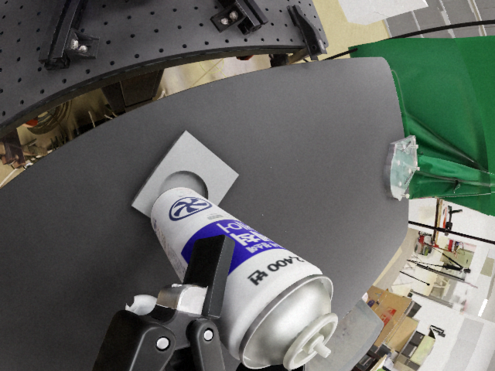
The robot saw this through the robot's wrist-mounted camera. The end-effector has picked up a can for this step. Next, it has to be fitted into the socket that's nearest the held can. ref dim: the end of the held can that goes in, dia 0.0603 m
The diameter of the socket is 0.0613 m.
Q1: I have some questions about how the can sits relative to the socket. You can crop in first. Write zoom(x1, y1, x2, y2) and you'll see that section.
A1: zoom(80, 131, 320, 371)
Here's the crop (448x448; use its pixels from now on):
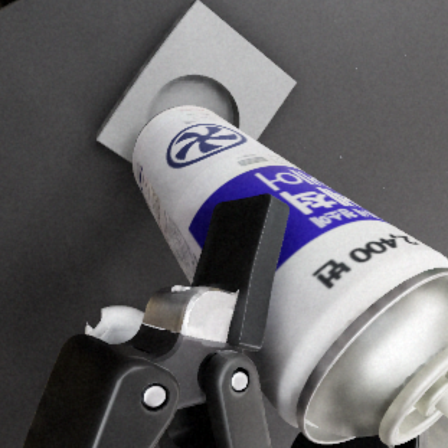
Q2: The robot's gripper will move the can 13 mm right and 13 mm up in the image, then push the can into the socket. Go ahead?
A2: No. Tilt the can's rear end 6° left and 5° up in the image, pivoting on its leading end. Then make that move, and push it straight in.
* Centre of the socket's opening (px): (193,123)
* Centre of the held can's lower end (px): (182,155)
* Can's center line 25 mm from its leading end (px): (196,171)
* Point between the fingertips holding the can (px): (329,231)
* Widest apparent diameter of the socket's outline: 97 px
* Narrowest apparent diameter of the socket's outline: 93 px
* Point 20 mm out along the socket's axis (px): (200,130)
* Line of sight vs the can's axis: 26°
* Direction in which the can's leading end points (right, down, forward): [-0.56, -0.21, 0.80]
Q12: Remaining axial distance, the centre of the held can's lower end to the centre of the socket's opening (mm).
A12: Can't tell exactly from this far: roughly 21 to 48 mm. A closer look would settle it.
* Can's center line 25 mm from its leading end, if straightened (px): (191,168)
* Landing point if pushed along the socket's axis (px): (175,145)
